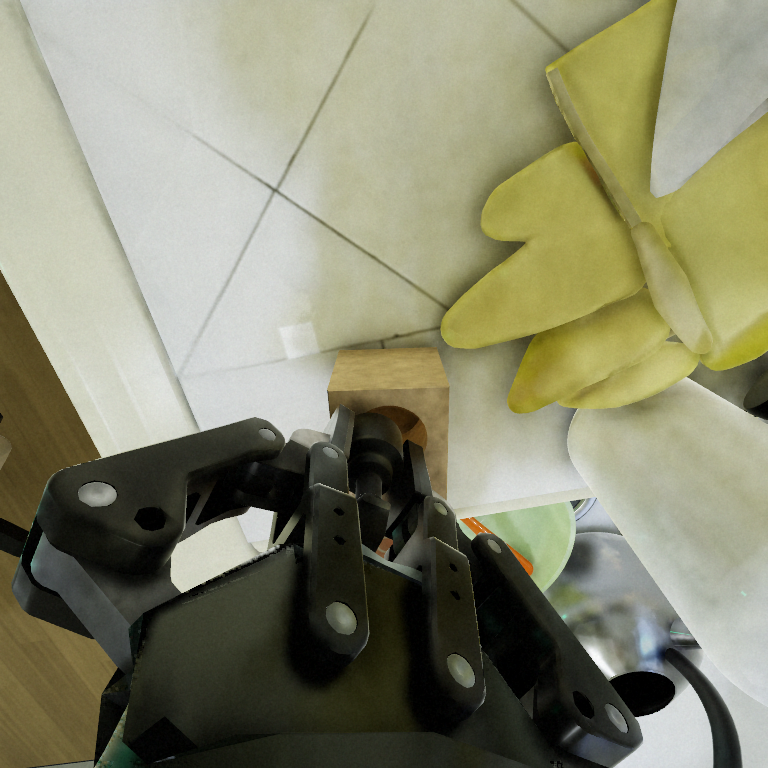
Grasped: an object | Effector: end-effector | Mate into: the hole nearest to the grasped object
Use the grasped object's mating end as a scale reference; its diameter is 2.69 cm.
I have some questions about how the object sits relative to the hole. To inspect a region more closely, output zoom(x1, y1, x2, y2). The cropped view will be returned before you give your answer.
zoom(210, 360, 460, 610)
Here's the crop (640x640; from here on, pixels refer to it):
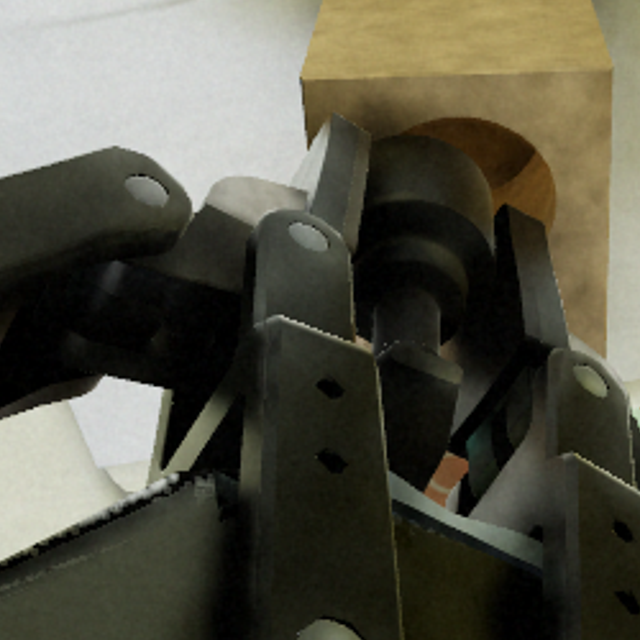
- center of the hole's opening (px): [458, 203]
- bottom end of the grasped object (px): [410, 207]
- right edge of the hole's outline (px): [556, 206]
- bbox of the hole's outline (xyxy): [361, 117, 556, 284]
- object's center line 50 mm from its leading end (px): [397, 403]
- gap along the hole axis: 2.3 mm
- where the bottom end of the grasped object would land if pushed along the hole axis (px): [410, 199]
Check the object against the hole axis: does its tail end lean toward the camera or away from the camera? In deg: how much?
toward, 3°
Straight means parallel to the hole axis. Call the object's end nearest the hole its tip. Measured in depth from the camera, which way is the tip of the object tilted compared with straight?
Away from the camera
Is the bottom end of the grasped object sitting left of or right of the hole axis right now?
left
